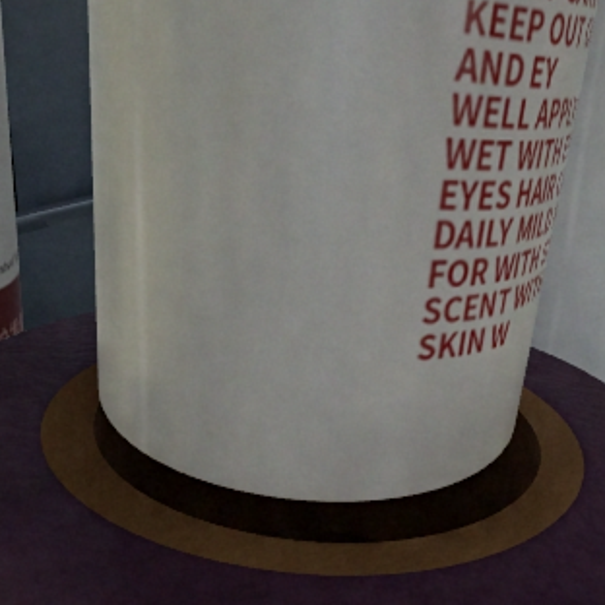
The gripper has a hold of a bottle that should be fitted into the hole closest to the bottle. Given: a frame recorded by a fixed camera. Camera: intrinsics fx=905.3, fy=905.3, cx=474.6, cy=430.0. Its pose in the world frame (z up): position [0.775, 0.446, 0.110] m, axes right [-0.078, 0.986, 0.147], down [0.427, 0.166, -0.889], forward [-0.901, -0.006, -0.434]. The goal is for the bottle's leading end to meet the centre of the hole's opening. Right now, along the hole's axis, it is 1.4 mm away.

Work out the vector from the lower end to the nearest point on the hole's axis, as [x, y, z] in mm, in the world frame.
[2.6, 2.6, 0.0]

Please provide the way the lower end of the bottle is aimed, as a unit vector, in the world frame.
[0.00, -0.01, -1.00]

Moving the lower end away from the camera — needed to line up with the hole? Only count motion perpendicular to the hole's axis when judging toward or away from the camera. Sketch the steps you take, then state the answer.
Lower end at (315, 402), hole at (327, 421)
Gap along the axis ≈ 1.4 mm
Pushed straight in, it lands at (314, 410)
Its miss has a component of 9.1 px away from the camera
Scale that way ≈ 2.99 px/mm
Offset = 9.1 / 2.99 = 3.0 mm
Answer: No

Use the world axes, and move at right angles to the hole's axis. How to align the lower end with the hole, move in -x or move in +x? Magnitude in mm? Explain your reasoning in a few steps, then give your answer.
Move right ≈ 2.0 mm, along [-0.19, 0.98, 0.00]
Move away from the camera ≈ -3.0 mm, along [-0.98, -0.19, 0.00]
x: 2.0 × -0.19 + -3.0 × -0.98 = 2.6 mm
Answer: +x, 2.6 mm

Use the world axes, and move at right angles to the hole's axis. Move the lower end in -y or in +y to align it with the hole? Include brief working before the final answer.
Move right ≈ 2.0 mm, along [-0.19, 0.98, 0.00]
Move away from the camera ≈ -3.0 mm, along [-0.98, -0.19, 0.00]
y: 2.0 × 0.98 + -3.0 × -0.19 = 2.5 mm
Answer: +y
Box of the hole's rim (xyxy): [94, 340, 540, 542]
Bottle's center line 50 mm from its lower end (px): (347, 37)
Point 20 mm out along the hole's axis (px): (339, 289)
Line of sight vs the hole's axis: 64°
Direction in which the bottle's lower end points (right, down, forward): [-0.16, 0.89, 0.43]
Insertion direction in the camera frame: [-0.15, 0.89, 0.43]
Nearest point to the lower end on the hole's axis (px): (328, 412)
